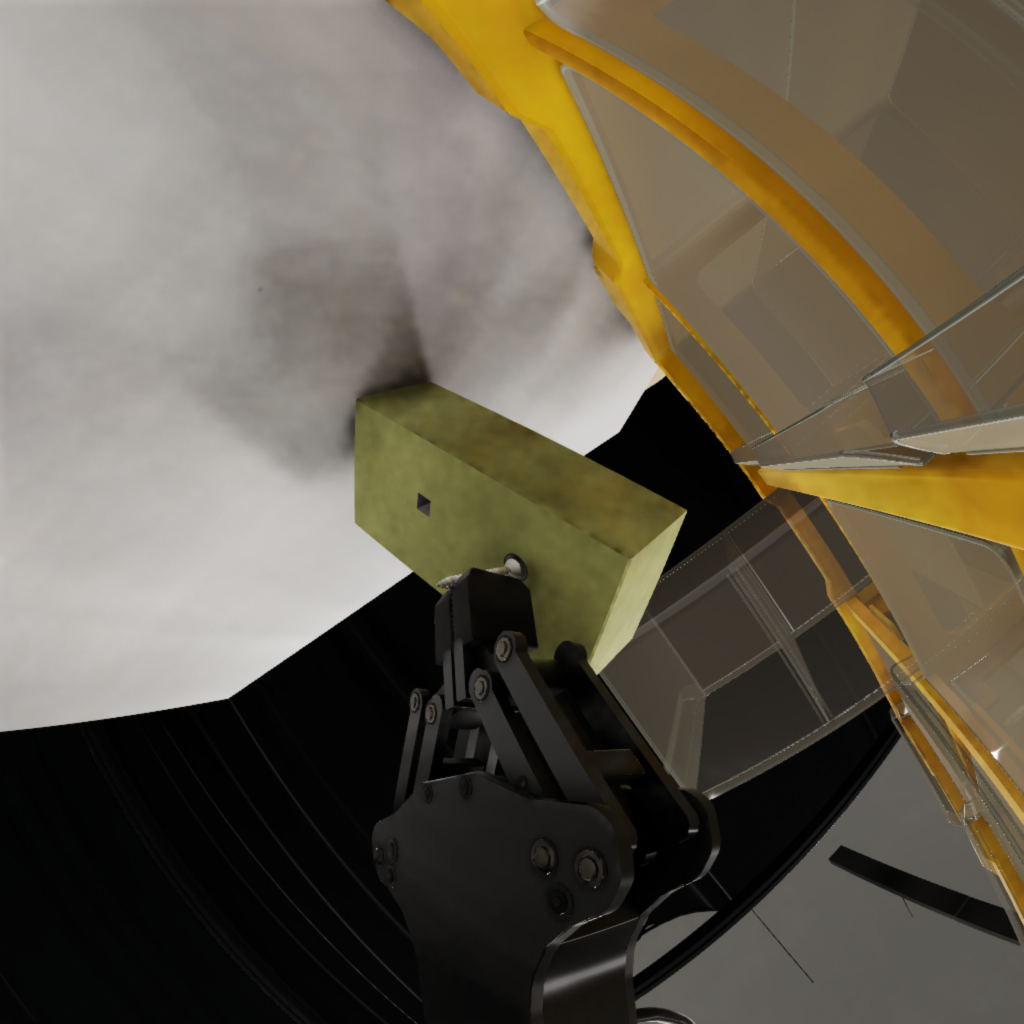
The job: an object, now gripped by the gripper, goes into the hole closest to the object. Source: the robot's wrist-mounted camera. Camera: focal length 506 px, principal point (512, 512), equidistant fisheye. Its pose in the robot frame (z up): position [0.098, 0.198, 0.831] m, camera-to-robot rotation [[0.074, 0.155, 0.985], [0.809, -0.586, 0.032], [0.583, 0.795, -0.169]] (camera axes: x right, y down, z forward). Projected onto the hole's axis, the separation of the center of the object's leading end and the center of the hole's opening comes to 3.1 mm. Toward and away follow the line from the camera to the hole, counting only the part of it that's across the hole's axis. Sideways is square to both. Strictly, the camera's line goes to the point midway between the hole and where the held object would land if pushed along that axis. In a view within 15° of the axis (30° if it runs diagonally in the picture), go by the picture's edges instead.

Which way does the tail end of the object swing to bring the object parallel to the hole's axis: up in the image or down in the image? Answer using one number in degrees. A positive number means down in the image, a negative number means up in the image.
15
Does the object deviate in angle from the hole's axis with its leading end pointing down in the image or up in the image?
down
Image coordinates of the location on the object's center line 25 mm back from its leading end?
(437, 585)
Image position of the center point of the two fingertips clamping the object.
(478, 566)
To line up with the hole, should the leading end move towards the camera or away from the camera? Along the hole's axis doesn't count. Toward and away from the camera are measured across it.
away
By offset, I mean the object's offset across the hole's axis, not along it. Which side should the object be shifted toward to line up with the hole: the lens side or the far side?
the far side
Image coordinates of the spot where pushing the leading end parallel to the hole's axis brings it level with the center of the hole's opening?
(521, 566)
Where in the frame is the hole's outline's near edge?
(523, 562)
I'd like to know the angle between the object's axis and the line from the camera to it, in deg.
47°
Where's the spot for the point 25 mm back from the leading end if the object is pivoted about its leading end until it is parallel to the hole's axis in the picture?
(446, 612)
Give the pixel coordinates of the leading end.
(513, 570)
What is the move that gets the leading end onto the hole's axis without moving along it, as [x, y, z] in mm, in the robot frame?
[1.7, -1.5, -0.7]
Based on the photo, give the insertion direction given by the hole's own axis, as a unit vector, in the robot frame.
[0.68, 0.73, 0.00]
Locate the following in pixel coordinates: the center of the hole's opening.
(515, 567)
